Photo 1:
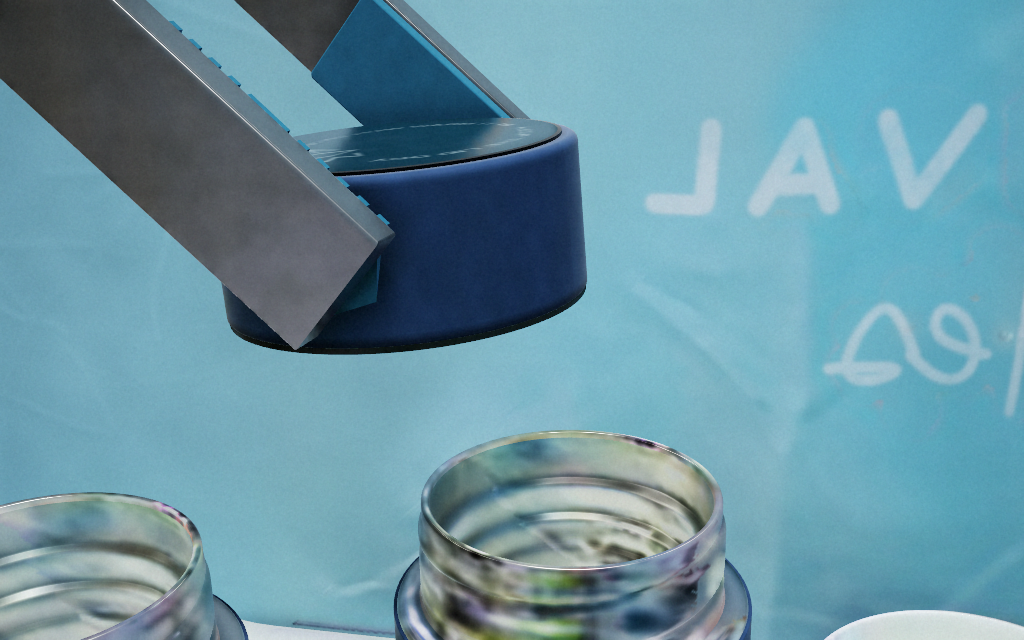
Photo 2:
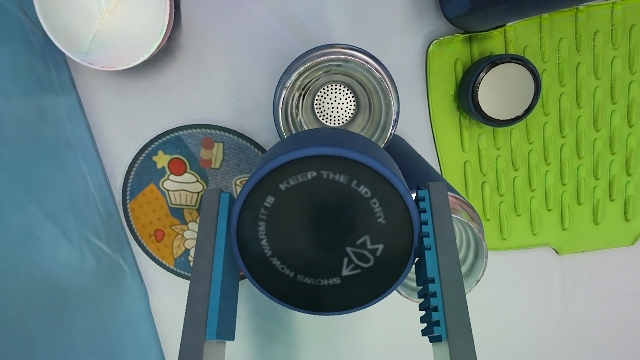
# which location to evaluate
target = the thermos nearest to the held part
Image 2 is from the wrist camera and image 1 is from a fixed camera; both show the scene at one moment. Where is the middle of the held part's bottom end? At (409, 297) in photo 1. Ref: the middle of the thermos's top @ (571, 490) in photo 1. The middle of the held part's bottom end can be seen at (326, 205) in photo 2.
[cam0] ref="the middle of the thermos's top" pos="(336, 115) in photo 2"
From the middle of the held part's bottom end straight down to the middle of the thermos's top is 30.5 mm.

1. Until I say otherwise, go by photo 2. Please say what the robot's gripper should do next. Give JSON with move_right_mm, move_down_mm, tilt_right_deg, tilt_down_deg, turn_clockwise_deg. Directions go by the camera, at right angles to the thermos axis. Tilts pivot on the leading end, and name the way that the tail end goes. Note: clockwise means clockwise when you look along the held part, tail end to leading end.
{"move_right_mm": 4.0, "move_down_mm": -31.9, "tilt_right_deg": 1, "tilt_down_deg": -4, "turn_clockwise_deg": 0}
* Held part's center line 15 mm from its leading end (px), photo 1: (400, 214)
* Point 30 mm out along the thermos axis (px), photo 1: (570, 327)
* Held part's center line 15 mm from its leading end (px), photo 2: (325, 222)
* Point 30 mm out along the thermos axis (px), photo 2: (337, 124)
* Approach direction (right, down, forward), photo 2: [0.03, -0.28, 0.96]
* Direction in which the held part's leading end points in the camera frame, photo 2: [0.04, -0.35, 0.94]
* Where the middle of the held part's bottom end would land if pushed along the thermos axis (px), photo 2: (327, 183)
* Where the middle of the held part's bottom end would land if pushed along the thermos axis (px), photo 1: (417, 453)
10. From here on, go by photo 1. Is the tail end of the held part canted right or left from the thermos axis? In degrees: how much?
4° left
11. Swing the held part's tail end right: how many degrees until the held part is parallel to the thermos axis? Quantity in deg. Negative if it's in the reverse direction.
4
